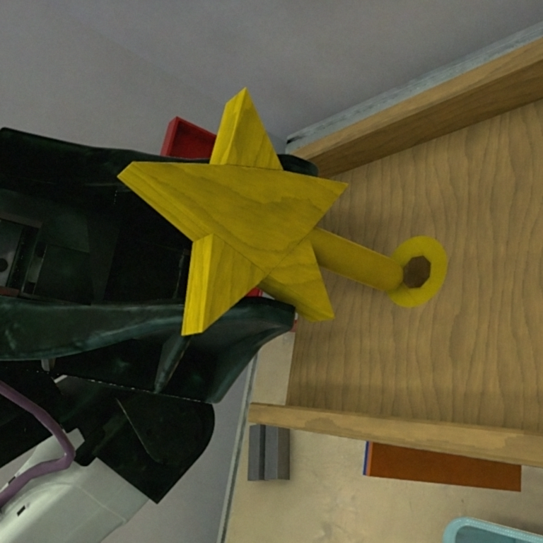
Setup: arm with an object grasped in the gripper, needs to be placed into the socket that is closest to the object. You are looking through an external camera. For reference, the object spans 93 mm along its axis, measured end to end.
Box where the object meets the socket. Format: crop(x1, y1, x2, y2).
crop(320, 230, 460, 370)
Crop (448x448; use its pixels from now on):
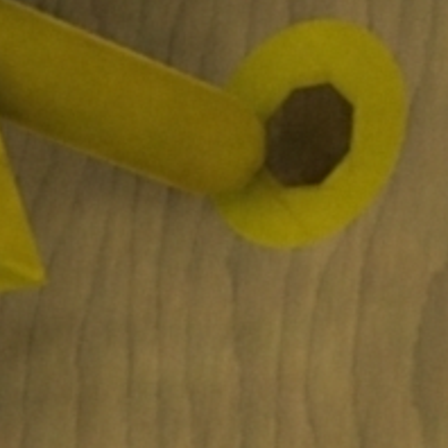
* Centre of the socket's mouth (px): [300, 132]
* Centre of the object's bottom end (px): [236, 153]
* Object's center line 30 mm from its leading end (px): [15, 64]
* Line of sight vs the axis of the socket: 41 degrees
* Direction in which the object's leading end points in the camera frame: [0.81, 0.28, 0.52]
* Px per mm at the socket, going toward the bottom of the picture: 10.0
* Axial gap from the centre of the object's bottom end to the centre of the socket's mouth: 2 mm
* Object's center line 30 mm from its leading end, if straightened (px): [32, 60]
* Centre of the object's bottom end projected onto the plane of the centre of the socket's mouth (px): [250, 159]
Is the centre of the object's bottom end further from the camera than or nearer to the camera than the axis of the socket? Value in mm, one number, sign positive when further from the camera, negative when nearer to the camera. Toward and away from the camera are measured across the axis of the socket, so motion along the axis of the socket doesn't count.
4
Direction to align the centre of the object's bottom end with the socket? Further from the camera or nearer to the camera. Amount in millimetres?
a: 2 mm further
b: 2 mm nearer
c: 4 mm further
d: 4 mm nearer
d
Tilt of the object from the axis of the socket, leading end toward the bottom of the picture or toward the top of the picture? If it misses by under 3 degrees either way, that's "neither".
neither
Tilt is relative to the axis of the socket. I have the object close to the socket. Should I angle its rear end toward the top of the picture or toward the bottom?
Top
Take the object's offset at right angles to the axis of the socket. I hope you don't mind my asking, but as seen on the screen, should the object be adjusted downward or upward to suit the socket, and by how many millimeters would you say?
Upward, 5 mm
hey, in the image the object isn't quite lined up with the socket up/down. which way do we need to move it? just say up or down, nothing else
up
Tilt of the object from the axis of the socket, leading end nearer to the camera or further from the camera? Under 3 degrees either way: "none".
Nearer
